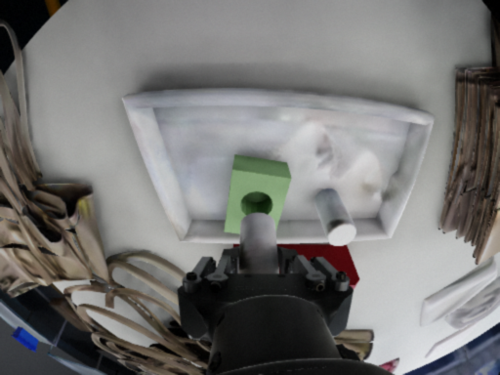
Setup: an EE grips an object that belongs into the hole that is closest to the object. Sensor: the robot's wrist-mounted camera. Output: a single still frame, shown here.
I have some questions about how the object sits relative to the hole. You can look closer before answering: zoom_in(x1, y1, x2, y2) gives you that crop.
zoom_in(200, 150, 330, 280)
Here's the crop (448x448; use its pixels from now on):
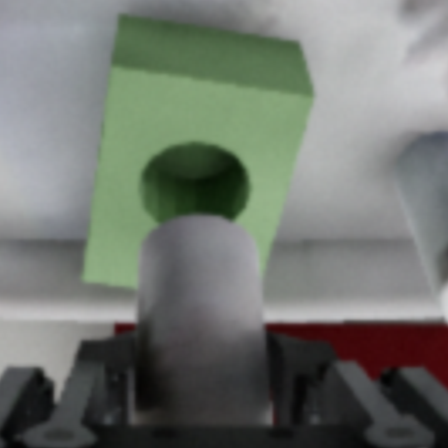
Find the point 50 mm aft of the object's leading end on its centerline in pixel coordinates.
[201, 392]
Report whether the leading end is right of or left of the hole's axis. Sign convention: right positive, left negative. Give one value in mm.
1
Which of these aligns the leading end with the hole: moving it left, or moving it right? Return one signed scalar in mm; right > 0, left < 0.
-1
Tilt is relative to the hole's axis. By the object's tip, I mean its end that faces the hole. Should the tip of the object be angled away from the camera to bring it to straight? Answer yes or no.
yes
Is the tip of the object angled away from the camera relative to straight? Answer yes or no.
no
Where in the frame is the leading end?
[198, 249]
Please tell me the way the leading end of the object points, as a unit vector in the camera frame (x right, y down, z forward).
[0.00, -0.65, 0.76]
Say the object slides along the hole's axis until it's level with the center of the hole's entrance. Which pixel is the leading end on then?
[196, 183]
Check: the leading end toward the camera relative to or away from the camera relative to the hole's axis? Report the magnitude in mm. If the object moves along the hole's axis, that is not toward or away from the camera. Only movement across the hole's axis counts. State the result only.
Toward, 2 mm
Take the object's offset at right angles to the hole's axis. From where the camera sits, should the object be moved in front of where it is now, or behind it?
behind
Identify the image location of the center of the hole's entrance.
[194, 189]
